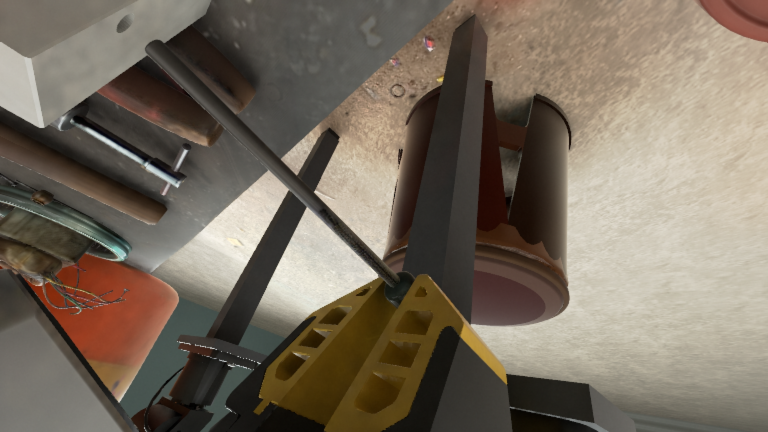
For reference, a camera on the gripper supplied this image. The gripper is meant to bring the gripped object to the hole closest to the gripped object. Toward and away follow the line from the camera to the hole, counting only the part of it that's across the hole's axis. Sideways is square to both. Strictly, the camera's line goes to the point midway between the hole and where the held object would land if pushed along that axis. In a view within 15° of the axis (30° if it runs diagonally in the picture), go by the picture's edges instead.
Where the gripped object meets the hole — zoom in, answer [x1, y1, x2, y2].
[90, 0, 290, 200]
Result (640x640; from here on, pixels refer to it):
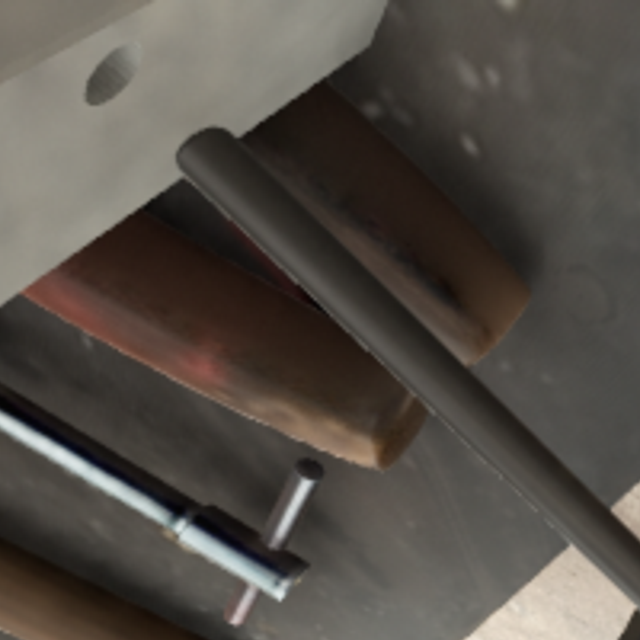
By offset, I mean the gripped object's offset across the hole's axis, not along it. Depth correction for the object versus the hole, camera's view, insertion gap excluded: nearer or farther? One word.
farther
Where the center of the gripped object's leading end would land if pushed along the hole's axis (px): [94, 60]
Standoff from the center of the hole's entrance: 7.2 mm
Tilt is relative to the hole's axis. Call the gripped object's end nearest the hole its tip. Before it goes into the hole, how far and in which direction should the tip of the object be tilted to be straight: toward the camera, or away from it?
6.1° toward the camera
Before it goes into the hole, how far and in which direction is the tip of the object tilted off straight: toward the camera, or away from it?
6.1° away from the camera
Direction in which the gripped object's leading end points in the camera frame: [-0.59, -0.69, -0.42]
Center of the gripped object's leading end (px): [197, 143]
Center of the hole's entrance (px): [113, 74]
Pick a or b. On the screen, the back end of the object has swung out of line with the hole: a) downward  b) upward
a
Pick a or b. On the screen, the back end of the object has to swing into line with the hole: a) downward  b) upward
b
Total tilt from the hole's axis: 10.3°
